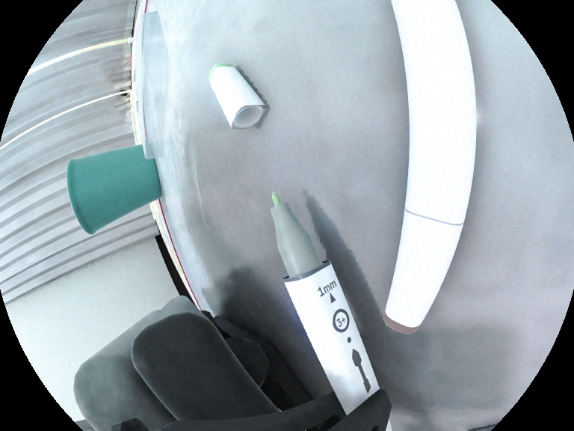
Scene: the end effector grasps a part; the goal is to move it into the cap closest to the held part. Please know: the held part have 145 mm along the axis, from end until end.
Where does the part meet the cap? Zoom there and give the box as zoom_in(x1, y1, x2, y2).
zoom_in(90, 0, 320, 230)
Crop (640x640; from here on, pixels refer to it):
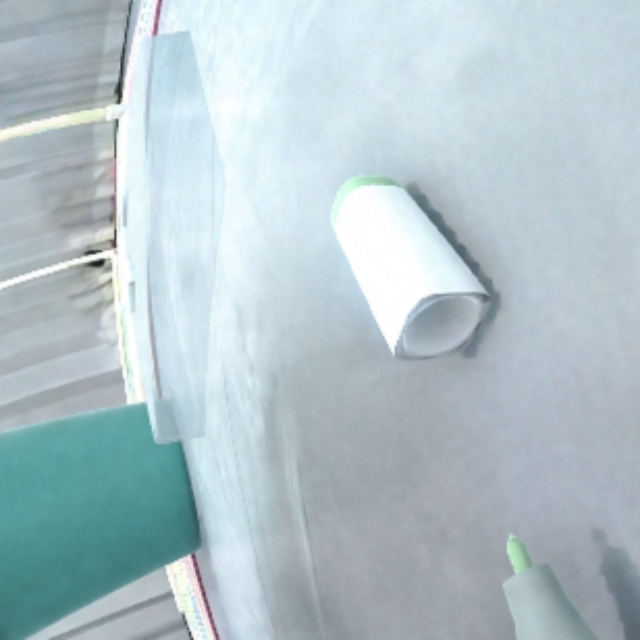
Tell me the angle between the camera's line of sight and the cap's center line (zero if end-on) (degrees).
54
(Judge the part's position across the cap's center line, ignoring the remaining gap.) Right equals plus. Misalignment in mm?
-6 mm
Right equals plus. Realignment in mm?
6 mm
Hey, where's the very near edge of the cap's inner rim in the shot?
[431, 305]
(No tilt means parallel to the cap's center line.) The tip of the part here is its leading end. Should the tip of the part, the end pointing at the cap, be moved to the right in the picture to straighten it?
No
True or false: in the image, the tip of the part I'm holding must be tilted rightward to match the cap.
False
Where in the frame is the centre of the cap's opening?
[442, 327]
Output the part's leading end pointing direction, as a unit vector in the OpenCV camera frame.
[-0.38, -0.91, 0.17]
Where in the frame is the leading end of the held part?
[509, 533]
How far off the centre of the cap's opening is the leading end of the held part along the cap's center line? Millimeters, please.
35 mm
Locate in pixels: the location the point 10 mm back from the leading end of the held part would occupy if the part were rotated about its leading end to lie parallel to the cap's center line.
[547, 600]
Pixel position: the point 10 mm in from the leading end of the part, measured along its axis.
[539, 604]
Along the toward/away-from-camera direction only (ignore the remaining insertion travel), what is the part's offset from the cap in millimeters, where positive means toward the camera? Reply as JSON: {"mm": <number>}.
{"mm": 3}
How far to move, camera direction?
3 mm away from the camera.
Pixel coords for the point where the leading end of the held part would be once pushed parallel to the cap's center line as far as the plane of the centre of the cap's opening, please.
[401, 340]
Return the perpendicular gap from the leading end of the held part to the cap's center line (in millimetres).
7
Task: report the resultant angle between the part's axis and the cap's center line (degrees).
7
